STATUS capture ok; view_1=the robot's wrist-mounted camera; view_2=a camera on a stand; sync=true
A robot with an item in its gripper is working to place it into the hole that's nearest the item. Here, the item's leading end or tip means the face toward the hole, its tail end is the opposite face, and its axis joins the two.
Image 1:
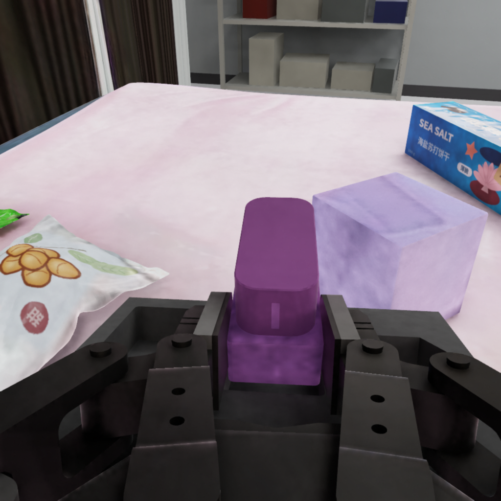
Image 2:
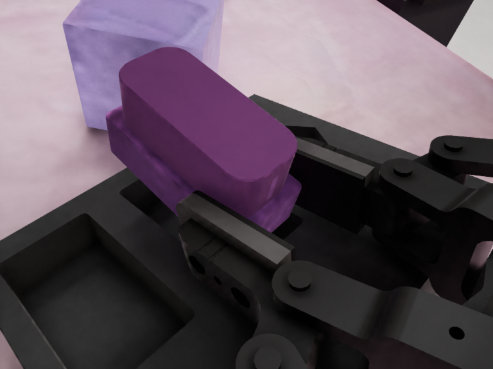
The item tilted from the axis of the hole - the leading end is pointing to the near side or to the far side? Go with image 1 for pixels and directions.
far side
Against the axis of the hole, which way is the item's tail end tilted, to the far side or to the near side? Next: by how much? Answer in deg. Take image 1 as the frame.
near side, 20°
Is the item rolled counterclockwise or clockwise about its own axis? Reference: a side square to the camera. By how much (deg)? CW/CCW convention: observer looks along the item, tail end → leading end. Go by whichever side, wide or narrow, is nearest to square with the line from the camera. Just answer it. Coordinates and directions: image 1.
clockwise, 1°
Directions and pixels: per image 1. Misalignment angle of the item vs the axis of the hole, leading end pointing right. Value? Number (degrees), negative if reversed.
0
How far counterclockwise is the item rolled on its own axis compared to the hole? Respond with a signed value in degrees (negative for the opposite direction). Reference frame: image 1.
1
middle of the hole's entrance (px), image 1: x=275, y=345
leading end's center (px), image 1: x=276, y=318
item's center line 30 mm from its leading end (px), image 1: x=277, y=253
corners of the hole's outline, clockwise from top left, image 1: x=240, y=311, x=317, y=314, x=325, y=396, x=216, y=389
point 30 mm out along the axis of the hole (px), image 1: x=277, y=270
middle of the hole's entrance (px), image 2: x=204, y=205
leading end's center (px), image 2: x=198, y=182
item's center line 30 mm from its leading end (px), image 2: x=204, y=122
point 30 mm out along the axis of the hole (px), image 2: x=189, y=137
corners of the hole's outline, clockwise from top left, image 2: x=117, y=192, x=184, y=151, x=305, y=220, x=233, y=283
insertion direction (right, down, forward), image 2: [0.10, 0.76, 0.64]
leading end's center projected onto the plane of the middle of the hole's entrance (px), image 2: x=203, y=204
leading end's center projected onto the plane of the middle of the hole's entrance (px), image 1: x=275, y=345
